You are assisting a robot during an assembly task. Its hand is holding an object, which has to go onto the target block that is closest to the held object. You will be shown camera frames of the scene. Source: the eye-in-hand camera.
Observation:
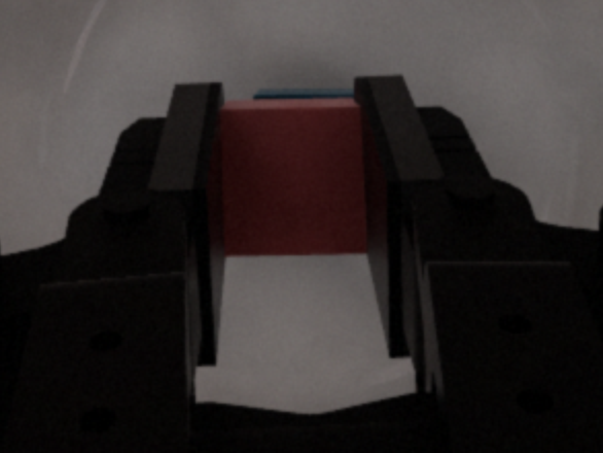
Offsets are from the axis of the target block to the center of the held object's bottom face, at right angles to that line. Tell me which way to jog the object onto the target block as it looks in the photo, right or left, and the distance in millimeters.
Right, 4 millimeters
